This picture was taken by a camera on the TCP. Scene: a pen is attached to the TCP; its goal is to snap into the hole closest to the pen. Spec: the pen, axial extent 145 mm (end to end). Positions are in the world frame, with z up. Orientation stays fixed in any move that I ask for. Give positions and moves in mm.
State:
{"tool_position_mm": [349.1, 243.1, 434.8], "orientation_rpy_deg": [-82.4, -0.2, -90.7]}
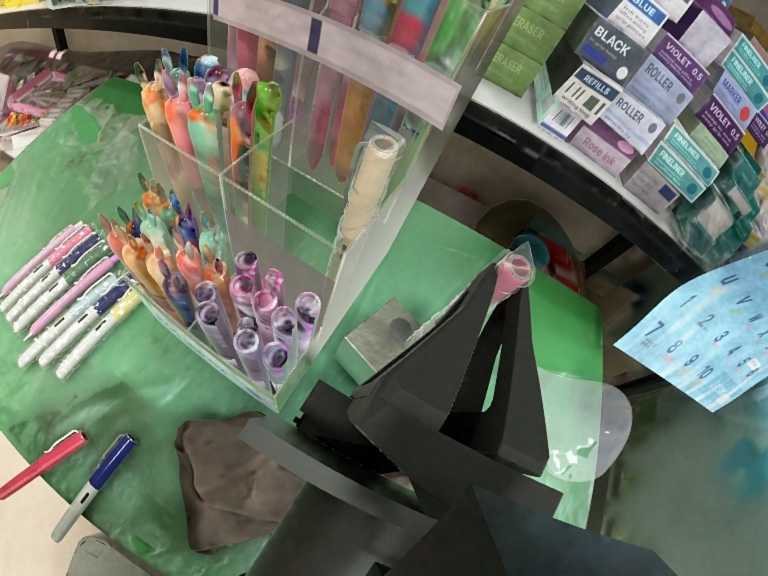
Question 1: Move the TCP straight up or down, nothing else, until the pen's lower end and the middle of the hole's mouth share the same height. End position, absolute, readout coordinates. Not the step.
[349.1, 243.1, 433.2]

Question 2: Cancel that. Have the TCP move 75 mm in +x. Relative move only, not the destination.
[75.0, 0.0, 0.0]
